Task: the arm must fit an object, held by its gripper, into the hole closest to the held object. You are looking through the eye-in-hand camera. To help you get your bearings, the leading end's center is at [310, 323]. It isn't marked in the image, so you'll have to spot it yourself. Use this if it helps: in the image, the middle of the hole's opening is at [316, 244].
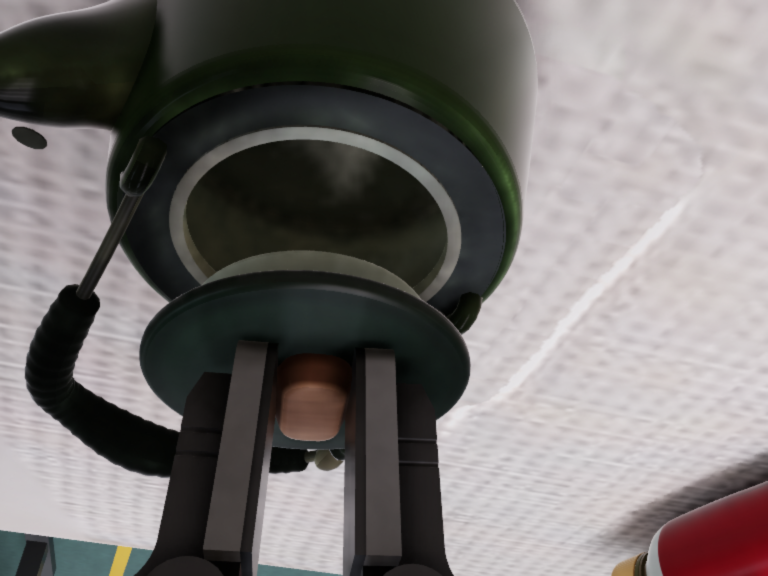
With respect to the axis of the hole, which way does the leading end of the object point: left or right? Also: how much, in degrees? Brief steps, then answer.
Leading end at [310, 323]
20 mm back along its center line: [304, 413]
If it were straight, that would be at [301, 410]
The difference has a component of 3.7 px right
At about 5.5 px/mm, that's 3.7 / 5.5 = 0.7 mm
Its back end leans asin(0.7 / 20) = 2° that way, so its leading end points left
Final answer: 2 degrees left

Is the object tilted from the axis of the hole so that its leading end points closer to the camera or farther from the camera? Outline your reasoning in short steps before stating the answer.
If it were straight, the object would be seen about 53° from end-on
It's seen about 56° from end-on
Its back end leans 56 - 53 = 3° farther from the camera, so its leading end points closer to the camera
Final answer: closer

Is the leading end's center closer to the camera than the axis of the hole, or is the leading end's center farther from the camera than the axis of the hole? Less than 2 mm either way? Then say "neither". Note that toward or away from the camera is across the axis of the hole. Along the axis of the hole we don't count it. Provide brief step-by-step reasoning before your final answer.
Leading end at [310, 323], hole at [316, 244]
Gap along the axis ≈ 15.1 mm
Pushed straight in, it lands at [316, 266]
Its miss has a component of 21.4 px farther from the camera
Scale that way ≈ 3.22 px/mm
Offset = 21.4 / 3.22 = 6.6 mm
Final answer: farther

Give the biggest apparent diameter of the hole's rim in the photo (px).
268

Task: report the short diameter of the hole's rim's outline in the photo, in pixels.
182
